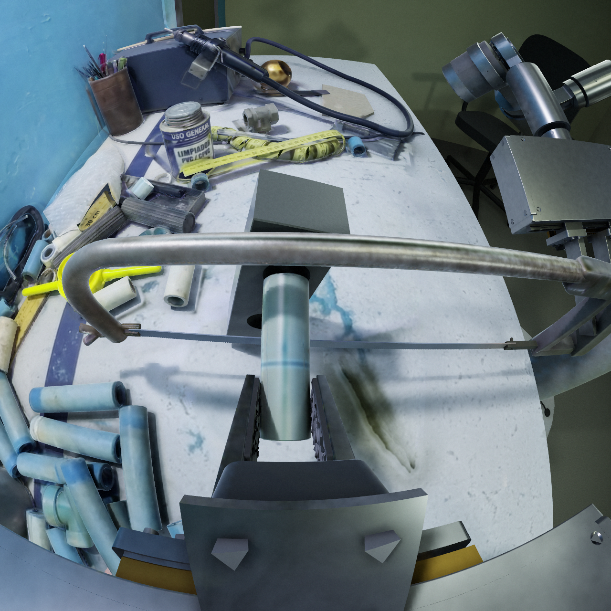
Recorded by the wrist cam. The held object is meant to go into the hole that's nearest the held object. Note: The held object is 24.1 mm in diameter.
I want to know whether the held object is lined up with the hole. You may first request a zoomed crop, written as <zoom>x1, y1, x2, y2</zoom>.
<zoom>150, 210, 420, 480</zoom>
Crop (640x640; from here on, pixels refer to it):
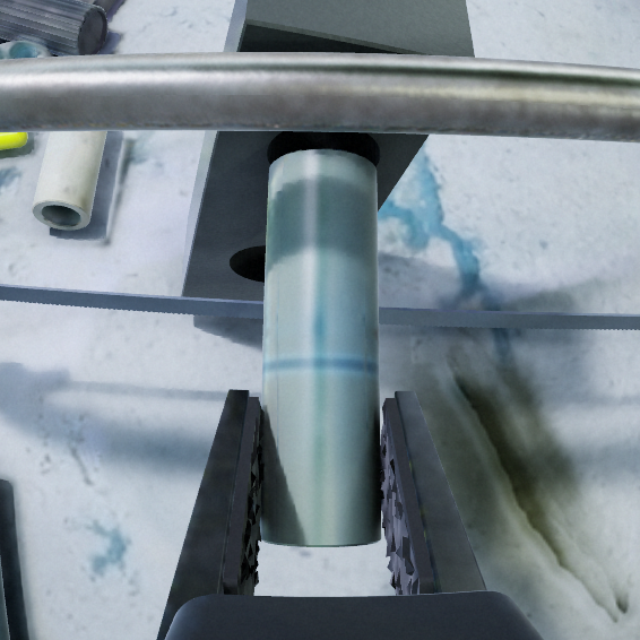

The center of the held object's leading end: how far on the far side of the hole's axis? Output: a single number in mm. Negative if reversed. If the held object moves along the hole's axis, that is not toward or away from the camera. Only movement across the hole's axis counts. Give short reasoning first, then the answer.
Leading end at [322, 170], hole at [323, 156]
Gap along the axis ≈ 3.9 mm
Pushed straight in, it lands at [323, 156]
Its miss has a component of 0.2 px further from the camera
Scale that way ≈ 2.48 px/mm
Offset = 0.2 / 2.48 = 0.1 mm
Answer: 0.1

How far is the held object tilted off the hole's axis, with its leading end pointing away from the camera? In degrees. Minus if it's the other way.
-9

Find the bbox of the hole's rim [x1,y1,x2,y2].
[266, 121, 380, 185]

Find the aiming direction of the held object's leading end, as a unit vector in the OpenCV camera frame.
[-0.01, -0.94, 0.33]

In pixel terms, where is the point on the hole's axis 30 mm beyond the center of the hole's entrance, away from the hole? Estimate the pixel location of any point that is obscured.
[322, 276]

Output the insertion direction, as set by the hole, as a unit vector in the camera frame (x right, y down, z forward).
[-0.03, -0.88, 0.48]

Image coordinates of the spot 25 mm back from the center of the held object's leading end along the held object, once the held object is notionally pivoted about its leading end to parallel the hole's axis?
[322, 271]

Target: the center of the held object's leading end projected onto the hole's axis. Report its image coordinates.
[323, 170]
